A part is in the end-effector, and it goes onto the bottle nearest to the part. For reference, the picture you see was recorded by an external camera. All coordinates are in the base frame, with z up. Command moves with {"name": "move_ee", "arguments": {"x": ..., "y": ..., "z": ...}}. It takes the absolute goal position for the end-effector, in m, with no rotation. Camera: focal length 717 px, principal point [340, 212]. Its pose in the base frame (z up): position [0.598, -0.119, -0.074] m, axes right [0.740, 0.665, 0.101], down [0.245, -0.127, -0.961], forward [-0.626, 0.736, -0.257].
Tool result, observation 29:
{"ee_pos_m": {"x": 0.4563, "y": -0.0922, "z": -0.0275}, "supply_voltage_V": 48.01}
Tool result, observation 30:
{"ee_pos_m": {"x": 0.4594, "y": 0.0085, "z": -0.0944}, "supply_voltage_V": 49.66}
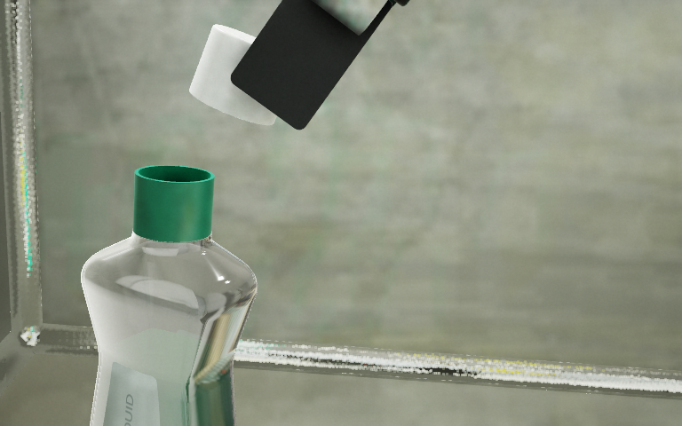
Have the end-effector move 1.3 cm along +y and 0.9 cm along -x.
{"name": "move_ee", "arguments": {"x": 0.4504, "y": 0.0215, "z": -0.0944}}

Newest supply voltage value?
49.66 V
